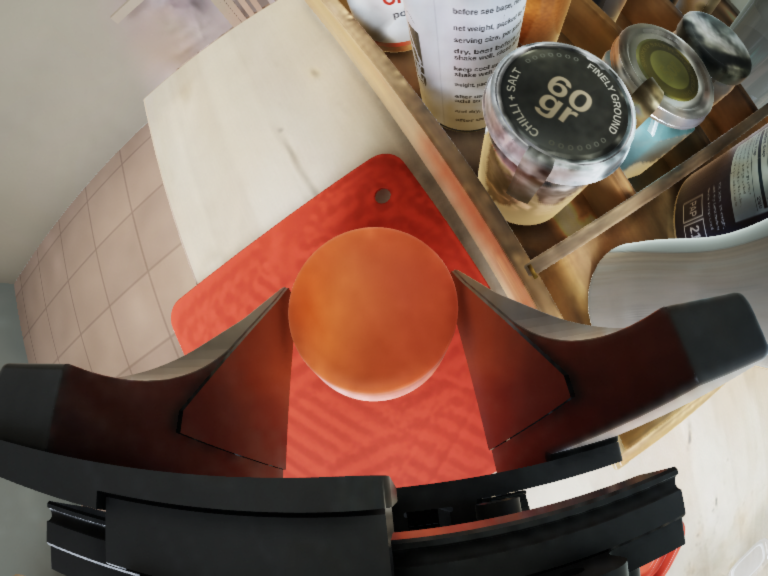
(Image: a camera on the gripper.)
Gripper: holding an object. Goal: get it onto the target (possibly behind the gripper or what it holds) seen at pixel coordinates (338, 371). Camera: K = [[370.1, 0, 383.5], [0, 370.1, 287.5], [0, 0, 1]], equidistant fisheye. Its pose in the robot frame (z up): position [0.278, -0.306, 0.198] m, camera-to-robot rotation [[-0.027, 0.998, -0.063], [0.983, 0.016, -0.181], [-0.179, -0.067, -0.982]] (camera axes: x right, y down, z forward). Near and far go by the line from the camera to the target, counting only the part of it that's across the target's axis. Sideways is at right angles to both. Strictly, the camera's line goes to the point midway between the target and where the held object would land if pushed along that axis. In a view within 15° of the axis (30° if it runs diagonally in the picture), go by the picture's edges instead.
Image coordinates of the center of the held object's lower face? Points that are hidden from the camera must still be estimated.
(374, 324)
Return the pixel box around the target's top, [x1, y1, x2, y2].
[164, 143, 571, 554]
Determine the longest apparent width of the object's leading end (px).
150
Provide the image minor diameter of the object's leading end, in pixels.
145
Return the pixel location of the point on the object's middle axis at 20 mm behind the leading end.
(370, 316)
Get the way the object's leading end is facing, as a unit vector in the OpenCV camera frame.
[0.06, 0.28, 0.96]
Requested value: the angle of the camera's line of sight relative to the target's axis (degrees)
19
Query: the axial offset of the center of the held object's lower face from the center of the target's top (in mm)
18.6
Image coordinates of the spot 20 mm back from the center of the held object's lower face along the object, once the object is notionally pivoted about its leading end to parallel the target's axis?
(365, 326)
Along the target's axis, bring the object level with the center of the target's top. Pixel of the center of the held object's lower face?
(381, 323)
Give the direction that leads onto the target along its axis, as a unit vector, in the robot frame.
[0.00, 0.00, -1.00]
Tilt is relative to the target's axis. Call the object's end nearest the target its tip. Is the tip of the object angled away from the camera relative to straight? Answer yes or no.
yes
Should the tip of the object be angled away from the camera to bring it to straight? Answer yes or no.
no
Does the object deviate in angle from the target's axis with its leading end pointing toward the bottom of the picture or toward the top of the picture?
down
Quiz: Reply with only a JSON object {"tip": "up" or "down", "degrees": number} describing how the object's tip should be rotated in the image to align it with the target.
{"tip": "up", "degrees": 9}
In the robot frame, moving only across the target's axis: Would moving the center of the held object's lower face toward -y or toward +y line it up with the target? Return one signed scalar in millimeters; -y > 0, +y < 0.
23.2
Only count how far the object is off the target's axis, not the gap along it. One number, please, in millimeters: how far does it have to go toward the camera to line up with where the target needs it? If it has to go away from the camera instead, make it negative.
-31.9 mm
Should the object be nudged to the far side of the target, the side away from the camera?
Yes
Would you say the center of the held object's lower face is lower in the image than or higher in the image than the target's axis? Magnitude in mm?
16.0 mm higher
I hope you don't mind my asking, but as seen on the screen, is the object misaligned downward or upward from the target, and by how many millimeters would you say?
Upward, 16.0 mm
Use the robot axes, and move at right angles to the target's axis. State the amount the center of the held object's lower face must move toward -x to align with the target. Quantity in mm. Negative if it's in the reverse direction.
-27.2
